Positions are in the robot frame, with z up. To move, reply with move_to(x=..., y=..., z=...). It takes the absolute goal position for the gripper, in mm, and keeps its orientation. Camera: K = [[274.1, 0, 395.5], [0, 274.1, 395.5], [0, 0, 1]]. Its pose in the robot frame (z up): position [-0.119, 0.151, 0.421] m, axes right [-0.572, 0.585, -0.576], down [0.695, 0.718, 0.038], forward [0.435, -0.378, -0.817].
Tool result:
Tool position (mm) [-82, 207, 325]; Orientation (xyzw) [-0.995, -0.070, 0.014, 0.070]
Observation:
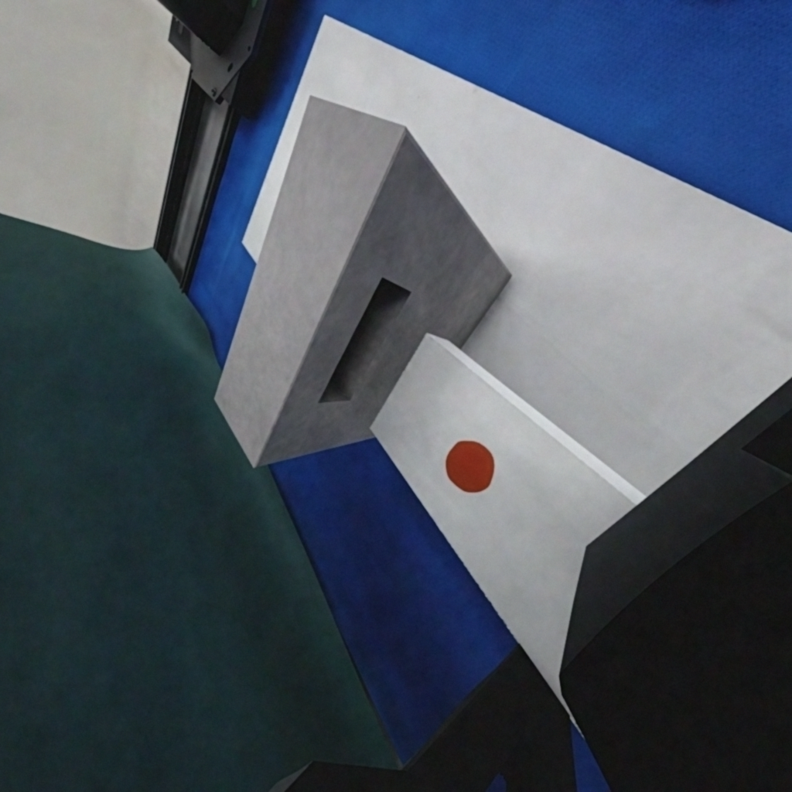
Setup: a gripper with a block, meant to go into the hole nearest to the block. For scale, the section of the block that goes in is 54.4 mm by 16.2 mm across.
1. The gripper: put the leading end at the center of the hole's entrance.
move_to(x=-89, y=192, z=349)
